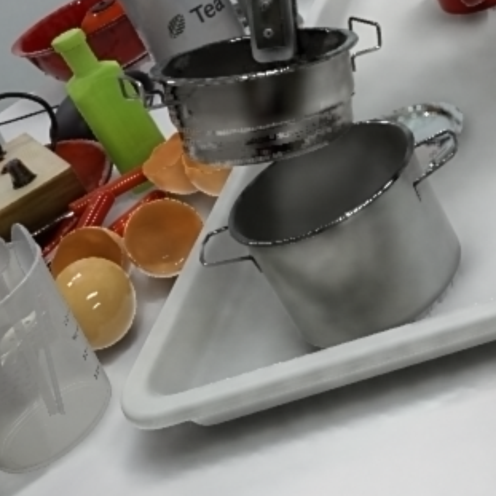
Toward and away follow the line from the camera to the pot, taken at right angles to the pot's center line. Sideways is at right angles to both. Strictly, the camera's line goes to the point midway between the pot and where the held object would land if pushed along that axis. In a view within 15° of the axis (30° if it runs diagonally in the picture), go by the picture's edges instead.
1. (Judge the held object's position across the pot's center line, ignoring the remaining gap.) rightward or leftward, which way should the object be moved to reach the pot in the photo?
rightward
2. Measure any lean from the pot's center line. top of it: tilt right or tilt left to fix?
left
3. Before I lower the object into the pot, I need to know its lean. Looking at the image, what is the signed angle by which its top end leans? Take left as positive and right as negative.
-17.4°
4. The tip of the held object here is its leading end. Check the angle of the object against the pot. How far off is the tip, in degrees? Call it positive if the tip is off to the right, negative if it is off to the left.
-17.4°
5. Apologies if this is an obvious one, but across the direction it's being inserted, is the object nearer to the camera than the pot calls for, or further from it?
further
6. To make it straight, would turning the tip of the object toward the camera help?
No
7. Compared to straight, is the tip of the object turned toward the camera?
Yes
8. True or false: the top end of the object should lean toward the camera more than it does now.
True
